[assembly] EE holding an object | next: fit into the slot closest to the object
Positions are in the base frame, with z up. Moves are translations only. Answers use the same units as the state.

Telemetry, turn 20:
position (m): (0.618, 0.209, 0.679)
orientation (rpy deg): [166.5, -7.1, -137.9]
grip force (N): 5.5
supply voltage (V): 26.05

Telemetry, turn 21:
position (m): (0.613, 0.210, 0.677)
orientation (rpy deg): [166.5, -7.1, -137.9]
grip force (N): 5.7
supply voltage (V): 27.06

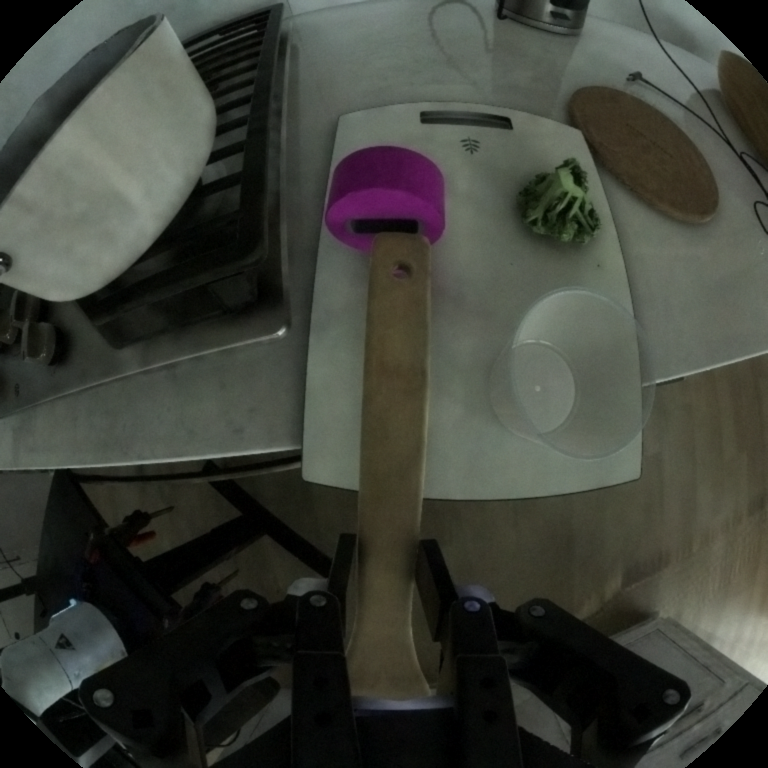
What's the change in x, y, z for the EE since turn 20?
(-0.005, 0.001, -0.002)
